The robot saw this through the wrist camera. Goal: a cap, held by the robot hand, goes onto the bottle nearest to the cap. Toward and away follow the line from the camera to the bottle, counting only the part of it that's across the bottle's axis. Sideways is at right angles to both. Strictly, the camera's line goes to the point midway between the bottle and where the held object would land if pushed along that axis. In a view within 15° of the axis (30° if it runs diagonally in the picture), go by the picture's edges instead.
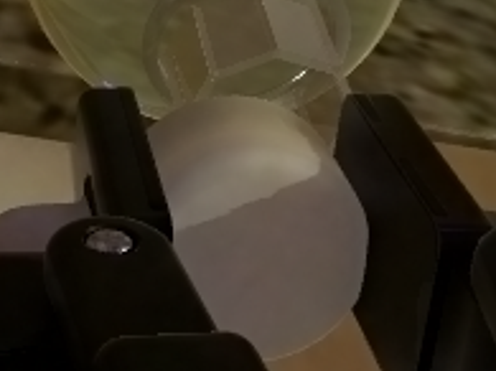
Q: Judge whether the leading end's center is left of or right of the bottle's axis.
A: Left

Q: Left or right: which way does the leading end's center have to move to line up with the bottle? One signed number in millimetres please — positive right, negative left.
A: 8

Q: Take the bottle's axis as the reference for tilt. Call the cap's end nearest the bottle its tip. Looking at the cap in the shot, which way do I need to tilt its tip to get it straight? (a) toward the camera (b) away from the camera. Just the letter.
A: a

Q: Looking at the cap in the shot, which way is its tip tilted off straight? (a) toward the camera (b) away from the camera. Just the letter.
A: b

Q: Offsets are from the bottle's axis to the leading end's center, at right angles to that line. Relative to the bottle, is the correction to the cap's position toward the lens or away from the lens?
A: Toward the lens
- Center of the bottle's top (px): [269, 121]
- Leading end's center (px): [225, 199]
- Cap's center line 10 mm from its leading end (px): [238, 231]
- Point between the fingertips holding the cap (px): [228, 160]
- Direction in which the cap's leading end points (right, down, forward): [0.07, -0.35, 0.93]
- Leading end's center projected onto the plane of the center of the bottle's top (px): [215, 160]
